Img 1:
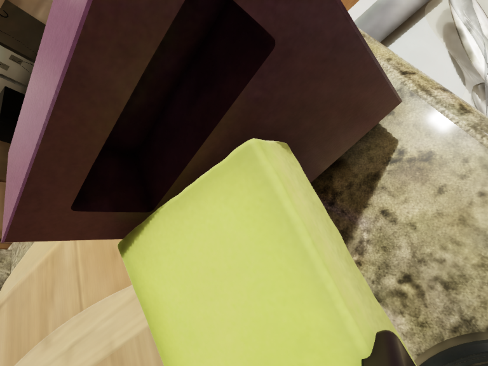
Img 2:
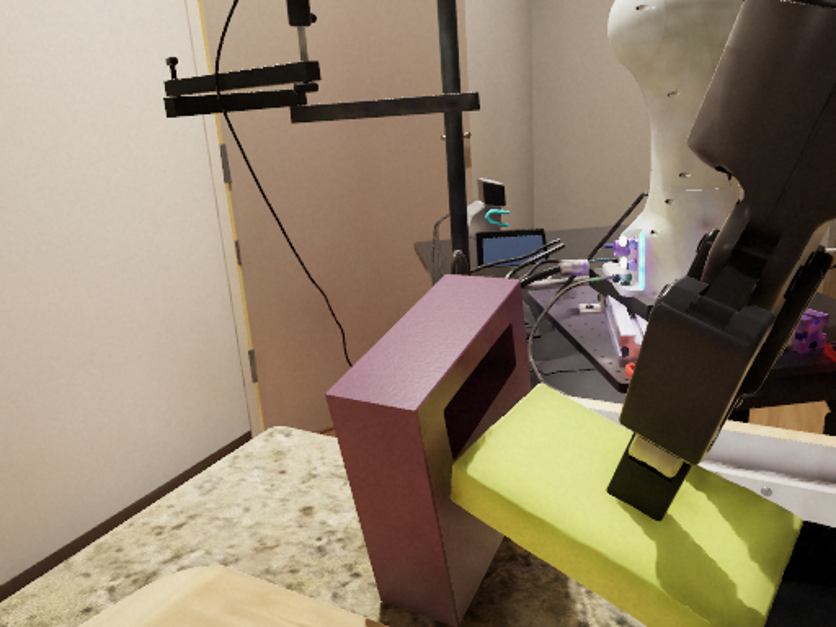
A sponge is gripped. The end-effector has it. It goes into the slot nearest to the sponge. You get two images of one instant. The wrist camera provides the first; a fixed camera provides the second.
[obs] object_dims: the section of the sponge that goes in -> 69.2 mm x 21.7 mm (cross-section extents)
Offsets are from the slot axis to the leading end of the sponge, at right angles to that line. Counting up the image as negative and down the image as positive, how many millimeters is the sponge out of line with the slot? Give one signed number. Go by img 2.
+20.4 mm
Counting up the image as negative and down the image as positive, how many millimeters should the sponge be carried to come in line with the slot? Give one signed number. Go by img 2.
-20.4 mm
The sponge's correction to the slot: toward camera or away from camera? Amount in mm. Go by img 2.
Away from camera, 1.4 mm.
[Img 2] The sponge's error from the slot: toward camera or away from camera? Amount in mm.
Toward camera, 1.4 mm.
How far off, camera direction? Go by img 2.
1.4 mm too close to the camera.
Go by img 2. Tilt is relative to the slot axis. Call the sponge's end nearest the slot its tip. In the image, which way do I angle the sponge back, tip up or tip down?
Tip down
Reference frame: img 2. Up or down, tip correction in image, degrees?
Down 19°
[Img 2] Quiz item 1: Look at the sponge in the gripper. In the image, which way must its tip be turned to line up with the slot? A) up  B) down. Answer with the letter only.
B
